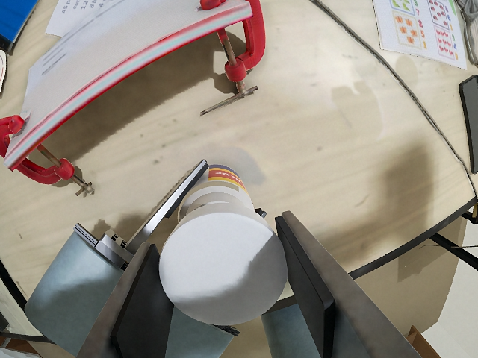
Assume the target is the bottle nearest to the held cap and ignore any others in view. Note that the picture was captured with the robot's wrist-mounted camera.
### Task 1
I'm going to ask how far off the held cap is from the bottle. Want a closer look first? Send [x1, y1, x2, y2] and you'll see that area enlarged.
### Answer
[130, 100, 340, 310]
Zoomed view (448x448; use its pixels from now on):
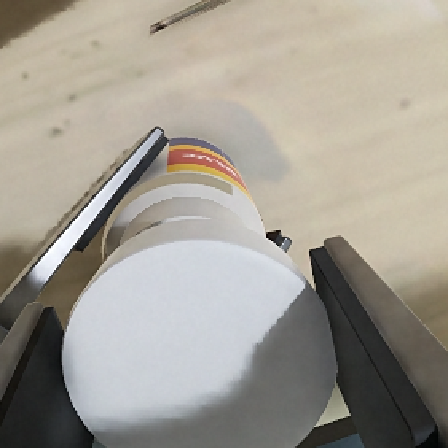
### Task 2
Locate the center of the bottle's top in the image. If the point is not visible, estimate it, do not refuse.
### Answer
[188, 290]
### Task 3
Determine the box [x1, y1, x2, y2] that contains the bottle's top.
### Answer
[110, 216, 267, 354]
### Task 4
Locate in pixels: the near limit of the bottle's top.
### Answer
[184, 215]
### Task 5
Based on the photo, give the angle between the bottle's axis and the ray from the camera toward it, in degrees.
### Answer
28
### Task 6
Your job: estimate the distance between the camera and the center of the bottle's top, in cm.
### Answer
15.0 cm
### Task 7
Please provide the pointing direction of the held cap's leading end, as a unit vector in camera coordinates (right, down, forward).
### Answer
[-0.06, -0.07, 1.00]
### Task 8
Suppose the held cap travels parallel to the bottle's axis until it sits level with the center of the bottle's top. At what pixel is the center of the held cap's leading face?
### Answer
[194, 263]
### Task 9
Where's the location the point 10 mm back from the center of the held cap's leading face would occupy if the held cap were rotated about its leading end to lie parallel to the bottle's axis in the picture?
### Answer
[201, 361]
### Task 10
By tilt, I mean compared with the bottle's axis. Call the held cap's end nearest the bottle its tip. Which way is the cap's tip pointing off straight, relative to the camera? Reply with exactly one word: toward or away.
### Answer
away
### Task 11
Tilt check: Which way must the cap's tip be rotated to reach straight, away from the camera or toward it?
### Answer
The tip must be rotated 10° toward the camera.
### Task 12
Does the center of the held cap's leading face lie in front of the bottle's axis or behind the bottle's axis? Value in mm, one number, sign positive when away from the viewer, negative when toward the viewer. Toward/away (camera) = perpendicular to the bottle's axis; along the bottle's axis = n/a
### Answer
-9
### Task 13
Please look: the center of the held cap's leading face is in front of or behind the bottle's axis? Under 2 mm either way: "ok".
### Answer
In front
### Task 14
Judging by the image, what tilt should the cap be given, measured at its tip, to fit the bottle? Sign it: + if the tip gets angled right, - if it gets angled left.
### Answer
-2°
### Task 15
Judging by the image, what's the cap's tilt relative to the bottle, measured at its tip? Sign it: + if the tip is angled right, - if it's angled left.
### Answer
2°
